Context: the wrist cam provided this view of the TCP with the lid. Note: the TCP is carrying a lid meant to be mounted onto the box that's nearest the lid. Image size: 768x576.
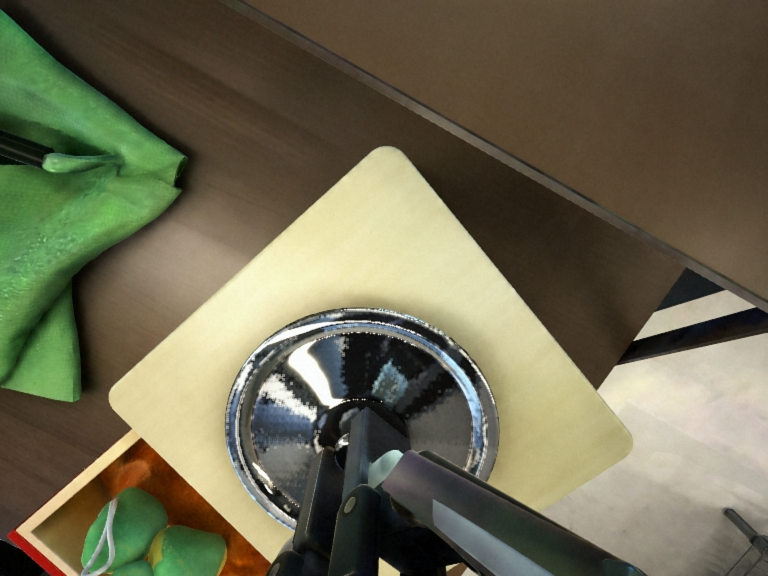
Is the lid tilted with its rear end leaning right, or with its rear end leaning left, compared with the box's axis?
right
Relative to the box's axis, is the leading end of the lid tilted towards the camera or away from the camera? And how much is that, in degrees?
towards, 2 deg
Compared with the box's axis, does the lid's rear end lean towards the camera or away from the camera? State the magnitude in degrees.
away, 2 deg
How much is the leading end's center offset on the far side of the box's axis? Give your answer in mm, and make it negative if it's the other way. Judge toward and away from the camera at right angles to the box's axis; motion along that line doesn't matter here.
-0.1
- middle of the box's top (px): [364, 422]
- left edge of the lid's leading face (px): [227, 412]
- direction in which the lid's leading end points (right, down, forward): [0.02, -0.26, 0.96]
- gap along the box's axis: 8.6 mm
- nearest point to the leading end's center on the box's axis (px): [361, 435]
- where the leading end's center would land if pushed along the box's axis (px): [364, 422]
